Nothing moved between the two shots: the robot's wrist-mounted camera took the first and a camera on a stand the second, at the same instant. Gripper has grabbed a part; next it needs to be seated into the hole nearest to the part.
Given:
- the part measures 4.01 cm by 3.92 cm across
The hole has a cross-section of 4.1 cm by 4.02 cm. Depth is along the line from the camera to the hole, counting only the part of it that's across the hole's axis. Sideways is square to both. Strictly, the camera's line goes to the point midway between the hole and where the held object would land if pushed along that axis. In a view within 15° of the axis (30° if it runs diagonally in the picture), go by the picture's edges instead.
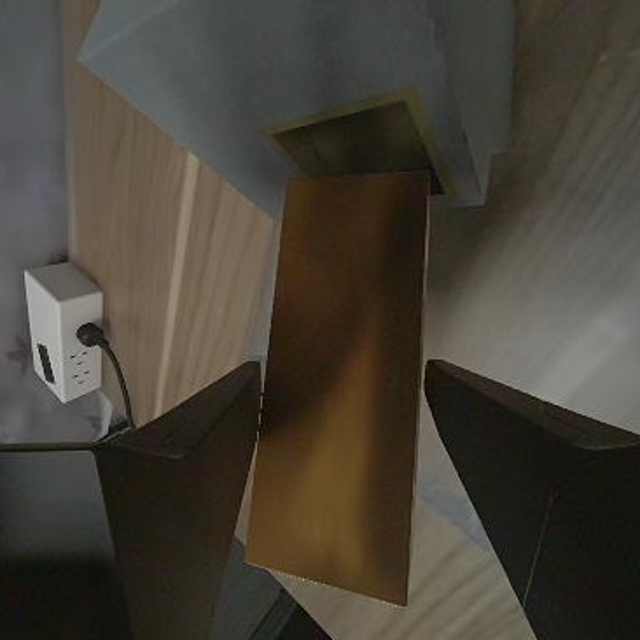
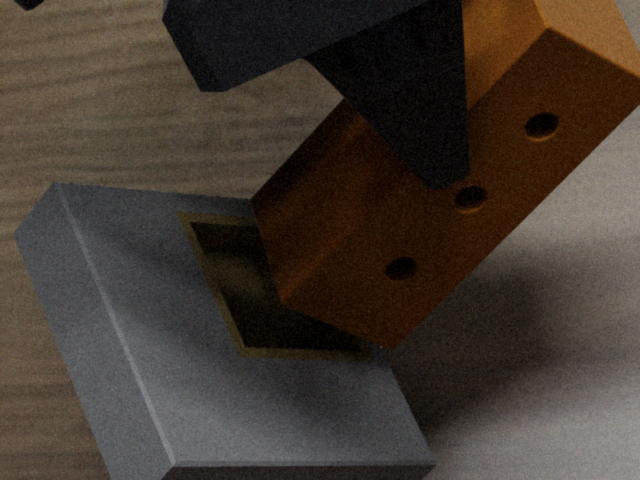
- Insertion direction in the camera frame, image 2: [-0.55, 0.61, 0.56]
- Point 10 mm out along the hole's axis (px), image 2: (296, 264)
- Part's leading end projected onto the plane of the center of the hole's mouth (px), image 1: (369, 183)

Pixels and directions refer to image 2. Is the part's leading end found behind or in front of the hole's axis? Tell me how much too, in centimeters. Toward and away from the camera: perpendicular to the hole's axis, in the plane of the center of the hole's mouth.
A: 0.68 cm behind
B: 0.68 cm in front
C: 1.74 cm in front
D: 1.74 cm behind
A

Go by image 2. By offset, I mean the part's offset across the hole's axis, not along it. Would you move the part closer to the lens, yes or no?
Yes

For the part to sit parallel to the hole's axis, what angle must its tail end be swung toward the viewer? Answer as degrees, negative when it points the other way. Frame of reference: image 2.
8

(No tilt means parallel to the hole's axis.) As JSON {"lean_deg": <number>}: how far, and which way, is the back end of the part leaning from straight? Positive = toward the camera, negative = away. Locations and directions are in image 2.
{"lean_deg": -8}
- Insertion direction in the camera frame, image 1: [0.22, -0.95, 0.22]
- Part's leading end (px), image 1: (365, 204)
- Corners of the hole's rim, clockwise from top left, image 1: (271, 134), (405, 99), (445, 194), (334, 206)
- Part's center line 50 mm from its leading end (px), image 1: (353, 359)
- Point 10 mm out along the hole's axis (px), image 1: (355, 194)
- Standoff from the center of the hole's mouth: 0.77 cm
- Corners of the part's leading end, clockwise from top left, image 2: (248, 199), (357, 248), (392, 352), (279, 304)
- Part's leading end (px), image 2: (320, 275)
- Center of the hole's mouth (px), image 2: (275, 286)

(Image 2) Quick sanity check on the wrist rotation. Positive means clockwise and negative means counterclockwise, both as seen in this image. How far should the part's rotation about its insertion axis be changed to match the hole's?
-15°

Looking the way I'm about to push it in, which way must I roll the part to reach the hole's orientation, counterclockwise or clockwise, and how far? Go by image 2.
Counterclockwise, 15°.
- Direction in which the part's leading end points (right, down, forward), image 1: [0.09, -0.98, 0.15]
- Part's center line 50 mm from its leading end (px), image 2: (440, 150)

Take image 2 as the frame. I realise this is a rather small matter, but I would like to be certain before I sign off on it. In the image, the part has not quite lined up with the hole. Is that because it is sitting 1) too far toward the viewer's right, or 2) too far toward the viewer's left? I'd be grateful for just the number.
1

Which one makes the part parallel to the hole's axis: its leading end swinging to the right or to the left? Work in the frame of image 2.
Right

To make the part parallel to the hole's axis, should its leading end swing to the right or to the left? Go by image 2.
Right
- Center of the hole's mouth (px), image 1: (361, 165)

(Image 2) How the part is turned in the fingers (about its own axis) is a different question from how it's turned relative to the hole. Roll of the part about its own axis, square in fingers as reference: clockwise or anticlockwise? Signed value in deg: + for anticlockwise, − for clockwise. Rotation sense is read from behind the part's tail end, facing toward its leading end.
19
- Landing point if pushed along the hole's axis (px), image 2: (304, 292)

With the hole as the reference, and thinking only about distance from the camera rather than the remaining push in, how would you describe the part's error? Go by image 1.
Further from the camera than the target

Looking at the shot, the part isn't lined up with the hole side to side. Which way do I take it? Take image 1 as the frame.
Left

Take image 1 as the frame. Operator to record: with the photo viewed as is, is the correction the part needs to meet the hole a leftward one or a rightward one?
Leftward

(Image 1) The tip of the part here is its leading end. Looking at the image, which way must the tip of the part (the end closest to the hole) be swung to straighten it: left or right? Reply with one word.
right
